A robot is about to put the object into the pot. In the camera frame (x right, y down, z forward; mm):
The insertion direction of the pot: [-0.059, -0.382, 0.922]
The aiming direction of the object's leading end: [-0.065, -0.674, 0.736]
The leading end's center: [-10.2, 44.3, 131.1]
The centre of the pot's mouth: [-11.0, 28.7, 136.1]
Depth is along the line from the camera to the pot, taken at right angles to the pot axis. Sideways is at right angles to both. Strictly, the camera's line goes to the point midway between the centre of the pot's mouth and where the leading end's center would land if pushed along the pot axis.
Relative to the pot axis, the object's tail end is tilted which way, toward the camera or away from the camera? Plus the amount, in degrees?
Away, 20°

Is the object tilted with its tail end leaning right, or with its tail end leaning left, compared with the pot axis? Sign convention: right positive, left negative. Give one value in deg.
2

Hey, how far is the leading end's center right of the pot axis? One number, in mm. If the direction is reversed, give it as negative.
0.8

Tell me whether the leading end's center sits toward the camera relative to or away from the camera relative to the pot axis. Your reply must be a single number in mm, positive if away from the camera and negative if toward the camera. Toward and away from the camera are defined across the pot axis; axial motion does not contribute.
12.5
